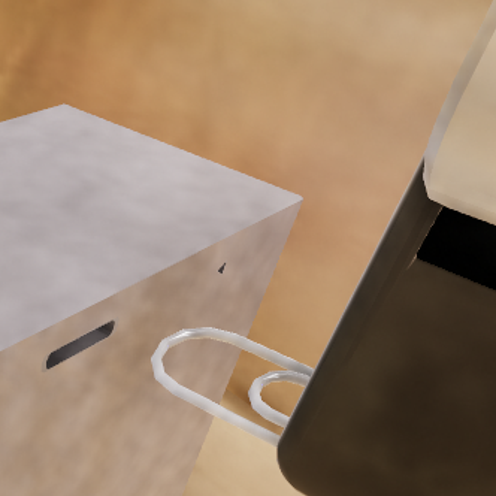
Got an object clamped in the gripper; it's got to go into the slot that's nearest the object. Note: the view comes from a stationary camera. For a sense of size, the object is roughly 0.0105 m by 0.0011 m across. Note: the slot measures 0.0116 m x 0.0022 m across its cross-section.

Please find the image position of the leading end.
(161,342)
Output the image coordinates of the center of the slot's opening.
(81,343)
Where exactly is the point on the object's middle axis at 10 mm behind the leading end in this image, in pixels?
(247,384)
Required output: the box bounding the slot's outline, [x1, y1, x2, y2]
[46, 320, 114, 368]
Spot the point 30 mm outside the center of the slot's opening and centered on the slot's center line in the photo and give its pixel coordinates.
(333,490)
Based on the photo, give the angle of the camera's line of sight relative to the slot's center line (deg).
62°
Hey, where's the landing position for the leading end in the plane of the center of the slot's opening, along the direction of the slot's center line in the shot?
(99,308)
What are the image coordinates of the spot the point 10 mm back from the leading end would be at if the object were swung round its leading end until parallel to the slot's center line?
(245,388)
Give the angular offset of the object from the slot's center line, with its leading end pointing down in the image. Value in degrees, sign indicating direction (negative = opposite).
2
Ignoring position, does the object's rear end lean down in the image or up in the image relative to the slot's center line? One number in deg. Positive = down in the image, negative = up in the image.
-2
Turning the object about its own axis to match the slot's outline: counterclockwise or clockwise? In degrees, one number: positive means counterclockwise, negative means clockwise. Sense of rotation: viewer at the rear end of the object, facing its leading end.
-12
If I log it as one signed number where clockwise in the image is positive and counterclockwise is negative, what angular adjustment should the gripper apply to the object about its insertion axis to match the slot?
12°
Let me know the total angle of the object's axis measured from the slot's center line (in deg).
2°
